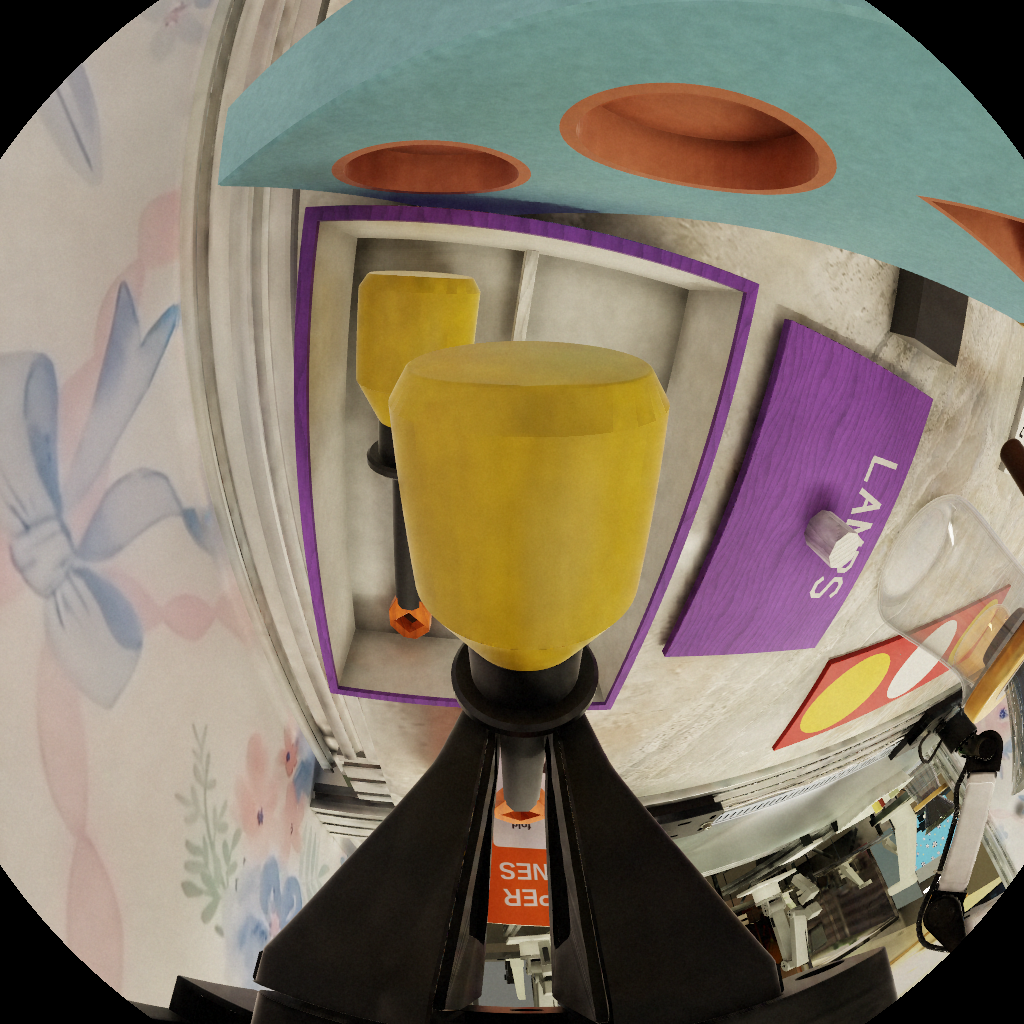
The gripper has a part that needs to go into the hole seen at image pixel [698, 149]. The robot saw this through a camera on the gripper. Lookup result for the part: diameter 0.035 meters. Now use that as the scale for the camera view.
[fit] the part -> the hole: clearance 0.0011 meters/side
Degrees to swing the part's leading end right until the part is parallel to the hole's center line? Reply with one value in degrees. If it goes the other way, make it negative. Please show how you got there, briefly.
Leading end at (529, 357)
50 mm back along its center line: (525, 642)
If it were straight, that would be at (504, 652)
The difference has a component of 17.5 px right
At about 5.5 px/mm, that's 17.5 / 5.5 = 3.2 mm
Its back end leans asin(3.2 / 50) = 4° that way, so its leading end points left
Answer: 4
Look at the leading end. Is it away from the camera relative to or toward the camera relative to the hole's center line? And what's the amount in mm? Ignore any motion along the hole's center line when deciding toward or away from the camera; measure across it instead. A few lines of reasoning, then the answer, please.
Leading end at (529, 357), hole at (698, 149)
Gap along the axis ≈ 36.0 mm
Pushed straight in, it lands at (550, 89)
Its miss has a component of 44.8 px toward the camera
Scale that way ≈ 2.82 px/mm
Offset = 44.8 / 2.82 = 15.9 mm
Answer: Toward, 15.9 mm
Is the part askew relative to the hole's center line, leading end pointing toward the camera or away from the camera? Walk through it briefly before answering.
If it were straight, the part would be seen about 97° from end-on
It's seen about 100° from end-on
Its back end leans 100 - 97 = 3° away from the camera, so its leading end points toward the camera
Answer: Toward
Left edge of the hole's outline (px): (576, 134)
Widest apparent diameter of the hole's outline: 246 px
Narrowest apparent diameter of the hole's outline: 89 px
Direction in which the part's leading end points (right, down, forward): [-0.01, -0.86, -0.51]
